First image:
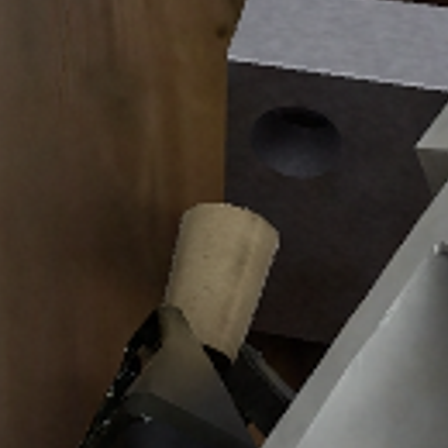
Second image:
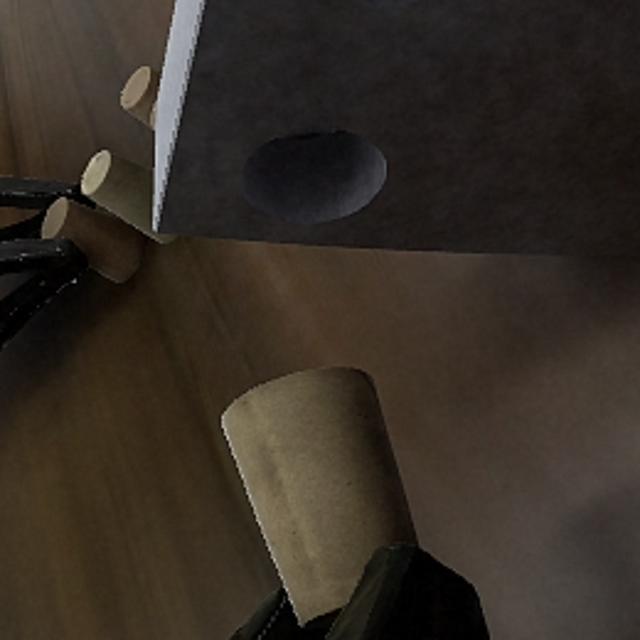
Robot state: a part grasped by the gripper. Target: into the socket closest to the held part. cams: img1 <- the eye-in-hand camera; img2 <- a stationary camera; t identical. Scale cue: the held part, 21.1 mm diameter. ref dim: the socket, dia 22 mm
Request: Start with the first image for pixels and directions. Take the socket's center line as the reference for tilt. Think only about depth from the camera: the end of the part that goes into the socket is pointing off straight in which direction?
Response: Toward the camera
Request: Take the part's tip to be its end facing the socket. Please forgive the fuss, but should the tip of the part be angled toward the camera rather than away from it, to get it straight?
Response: No
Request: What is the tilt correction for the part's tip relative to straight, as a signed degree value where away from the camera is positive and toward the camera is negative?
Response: +12°
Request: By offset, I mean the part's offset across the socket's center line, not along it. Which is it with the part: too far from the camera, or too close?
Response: Too close to the camera, 2.2 mm.
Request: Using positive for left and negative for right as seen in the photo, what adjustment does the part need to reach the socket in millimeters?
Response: -9.0 mm
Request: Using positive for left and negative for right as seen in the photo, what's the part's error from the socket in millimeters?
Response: +9.0 mm
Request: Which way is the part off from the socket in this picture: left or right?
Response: left
